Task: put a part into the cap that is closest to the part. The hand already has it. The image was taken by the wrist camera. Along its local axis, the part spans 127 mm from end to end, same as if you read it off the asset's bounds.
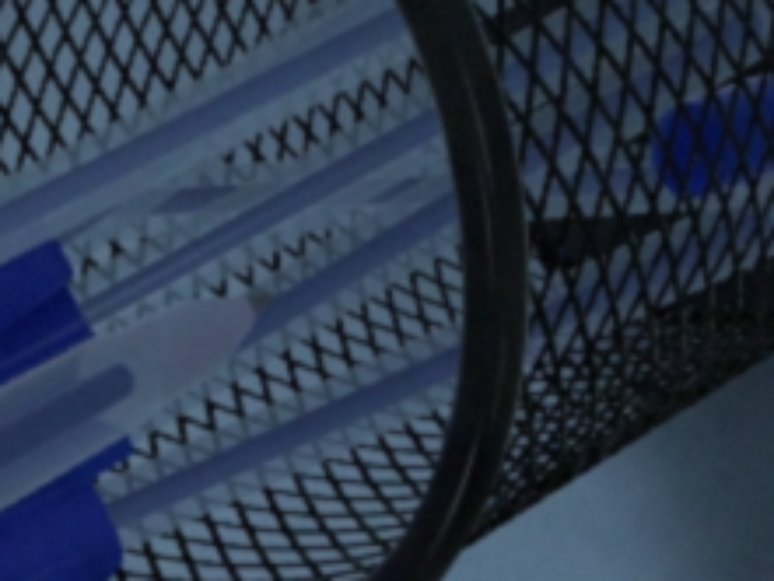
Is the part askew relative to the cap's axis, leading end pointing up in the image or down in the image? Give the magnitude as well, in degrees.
up, 5.2°
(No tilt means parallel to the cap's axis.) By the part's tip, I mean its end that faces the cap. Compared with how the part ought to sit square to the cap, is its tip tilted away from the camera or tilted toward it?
Away from the camera
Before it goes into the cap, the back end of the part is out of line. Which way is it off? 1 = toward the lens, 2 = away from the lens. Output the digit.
1
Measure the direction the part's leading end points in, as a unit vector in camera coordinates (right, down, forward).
[0.57, -0.37, 0.73]
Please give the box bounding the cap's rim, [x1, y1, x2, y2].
[656, 112, 724, 189]
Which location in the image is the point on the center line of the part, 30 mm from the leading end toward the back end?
(83, 401)
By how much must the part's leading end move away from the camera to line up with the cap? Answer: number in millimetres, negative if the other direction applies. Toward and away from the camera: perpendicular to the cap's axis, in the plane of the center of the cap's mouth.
-0.6
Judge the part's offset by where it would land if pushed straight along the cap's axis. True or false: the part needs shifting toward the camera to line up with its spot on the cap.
True
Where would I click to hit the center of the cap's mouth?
(690, 151)
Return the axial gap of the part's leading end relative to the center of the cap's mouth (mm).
58.8 mm
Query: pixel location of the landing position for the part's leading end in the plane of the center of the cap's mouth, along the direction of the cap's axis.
(683, 149)
